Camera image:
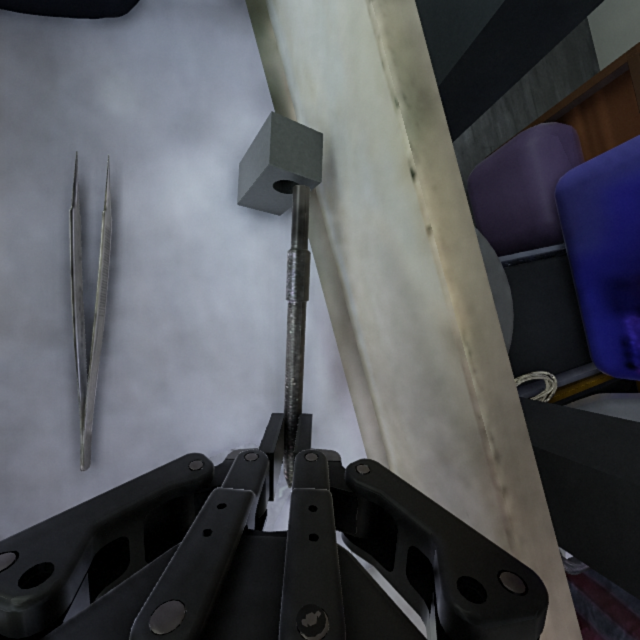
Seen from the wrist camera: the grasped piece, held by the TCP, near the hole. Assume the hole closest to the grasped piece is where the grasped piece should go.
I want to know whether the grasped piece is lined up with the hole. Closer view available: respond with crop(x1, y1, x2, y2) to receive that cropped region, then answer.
crop(230, 110, 360, 240)
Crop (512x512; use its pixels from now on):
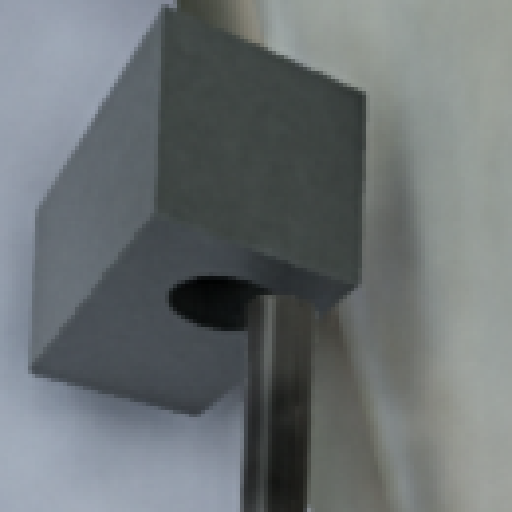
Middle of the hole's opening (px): (224,304)
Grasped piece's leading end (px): (282,306)
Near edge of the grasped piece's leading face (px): (283,294)
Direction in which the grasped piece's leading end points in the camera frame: [0.05, -1.00, -0.08]
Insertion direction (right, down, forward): [0.03, -1.00, 0.07]
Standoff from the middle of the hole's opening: 2.9 mm
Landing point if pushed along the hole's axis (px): (283,283)
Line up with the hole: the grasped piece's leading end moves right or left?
Left
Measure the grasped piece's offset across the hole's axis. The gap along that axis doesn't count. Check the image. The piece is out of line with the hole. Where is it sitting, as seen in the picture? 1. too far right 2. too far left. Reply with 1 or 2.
1
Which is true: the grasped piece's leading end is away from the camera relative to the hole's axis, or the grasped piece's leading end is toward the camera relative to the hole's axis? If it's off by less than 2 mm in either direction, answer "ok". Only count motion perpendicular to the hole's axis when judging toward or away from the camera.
Toward
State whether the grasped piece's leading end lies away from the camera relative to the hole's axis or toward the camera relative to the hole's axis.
Toward
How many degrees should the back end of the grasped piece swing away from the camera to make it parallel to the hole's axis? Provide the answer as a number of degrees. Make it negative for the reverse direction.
-8
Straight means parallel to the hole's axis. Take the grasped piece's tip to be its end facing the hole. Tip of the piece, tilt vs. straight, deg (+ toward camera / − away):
8°
